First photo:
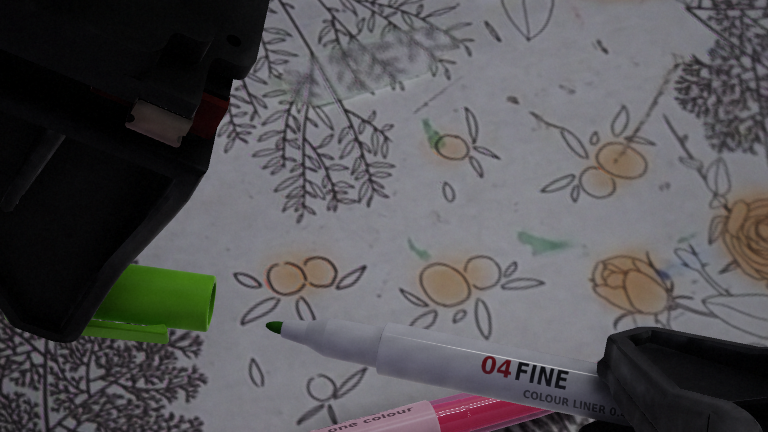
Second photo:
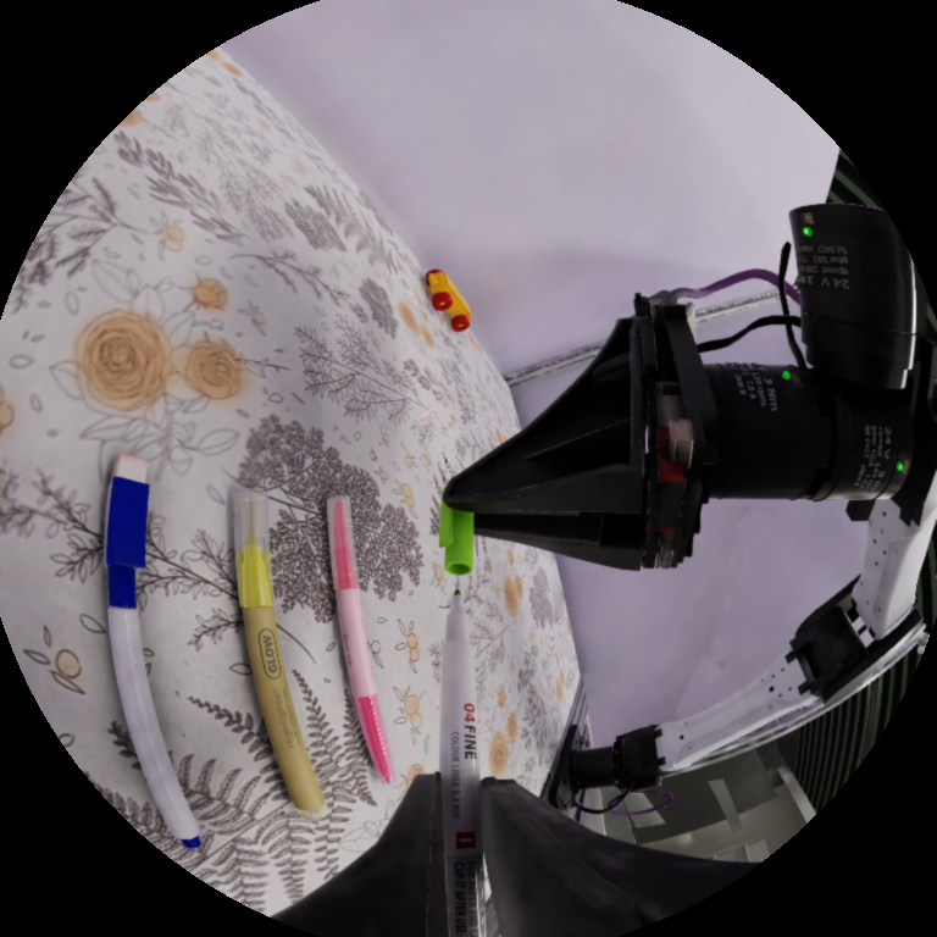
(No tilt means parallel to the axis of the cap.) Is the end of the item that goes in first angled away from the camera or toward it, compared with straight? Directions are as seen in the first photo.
away
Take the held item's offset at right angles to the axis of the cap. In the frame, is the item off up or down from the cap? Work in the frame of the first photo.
down
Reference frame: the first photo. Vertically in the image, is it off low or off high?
Low
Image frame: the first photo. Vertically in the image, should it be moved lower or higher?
Higher
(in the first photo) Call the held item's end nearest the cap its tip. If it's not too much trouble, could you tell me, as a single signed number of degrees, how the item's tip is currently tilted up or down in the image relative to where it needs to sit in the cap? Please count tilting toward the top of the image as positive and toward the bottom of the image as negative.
+4°
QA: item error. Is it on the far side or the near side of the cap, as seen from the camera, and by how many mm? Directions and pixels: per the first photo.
Near side, 5.3 mm
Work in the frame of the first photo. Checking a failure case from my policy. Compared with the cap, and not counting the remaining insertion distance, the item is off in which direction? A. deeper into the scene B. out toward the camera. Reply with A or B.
B
